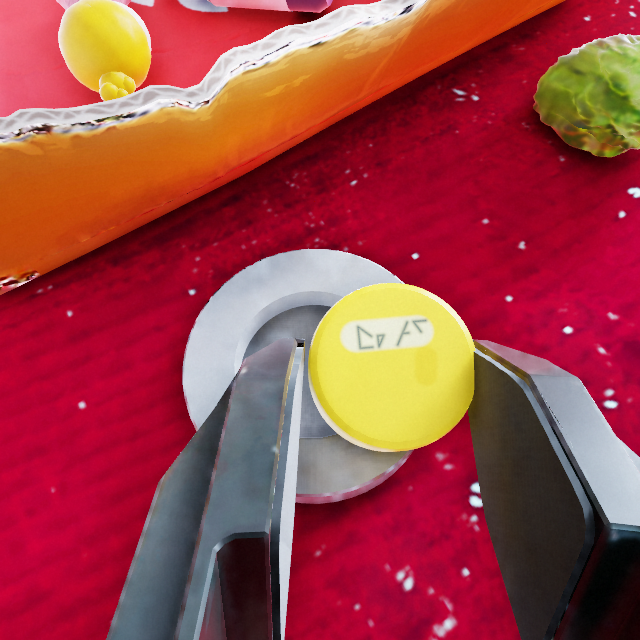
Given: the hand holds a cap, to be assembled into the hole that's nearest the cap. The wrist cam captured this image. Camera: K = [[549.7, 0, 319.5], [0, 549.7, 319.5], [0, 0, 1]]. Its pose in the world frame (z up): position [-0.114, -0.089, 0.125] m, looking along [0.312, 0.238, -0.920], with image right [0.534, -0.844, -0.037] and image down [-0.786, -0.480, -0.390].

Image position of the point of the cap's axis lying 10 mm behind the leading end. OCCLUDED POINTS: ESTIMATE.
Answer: [392, 364]
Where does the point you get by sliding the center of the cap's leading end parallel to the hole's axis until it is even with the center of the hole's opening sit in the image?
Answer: [385, 375]
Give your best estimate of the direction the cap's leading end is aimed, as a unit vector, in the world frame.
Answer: [0.13, 0.13, -0.98]
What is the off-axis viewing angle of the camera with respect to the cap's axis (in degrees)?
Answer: 10
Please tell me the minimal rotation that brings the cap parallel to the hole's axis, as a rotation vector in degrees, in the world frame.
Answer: [-7, 7, 0]
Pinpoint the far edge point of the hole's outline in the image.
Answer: [315, 291]
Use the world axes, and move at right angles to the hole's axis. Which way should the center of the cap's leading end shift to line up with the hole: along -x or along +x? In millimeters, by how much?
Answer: 5.2 mm -x
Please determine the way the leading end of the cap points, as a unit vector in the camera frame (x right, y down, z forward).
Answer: [0.00, 0.22, 0.97]
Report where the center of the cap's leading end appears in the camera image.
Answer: [386, 371]
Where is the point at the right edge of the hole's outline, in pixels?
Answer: [389, 363]
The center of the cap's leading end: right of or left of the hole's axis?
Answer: Right
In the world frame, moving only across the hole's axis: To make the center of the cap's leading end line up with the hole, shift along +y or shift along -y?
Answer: +y
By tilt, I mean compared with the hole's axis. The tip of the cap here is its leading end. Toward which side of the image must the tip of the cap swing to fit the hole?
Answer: Right
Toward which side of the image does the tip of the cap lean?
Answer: Left
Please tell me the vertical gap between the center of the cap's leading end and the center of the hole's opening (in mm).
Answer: 2.9
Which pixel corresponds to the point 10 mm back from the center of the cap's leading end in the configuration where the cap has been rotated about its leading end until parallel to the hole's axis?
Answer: [390, 354]
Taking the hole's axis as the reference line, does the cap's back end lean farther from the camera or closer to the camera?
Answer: Closer
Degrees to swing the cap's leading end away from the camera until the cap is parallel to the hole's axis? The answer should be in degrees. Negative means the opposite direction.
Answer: -10
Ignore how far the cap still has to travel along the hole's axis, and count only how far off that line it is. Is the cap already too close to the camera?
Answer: Yes
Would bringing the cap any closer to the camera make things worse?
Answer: Yes
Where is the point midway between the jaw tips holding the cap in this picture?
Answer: [388, 349]
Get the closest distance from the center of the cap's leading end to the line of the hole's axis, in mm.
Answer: 15.5
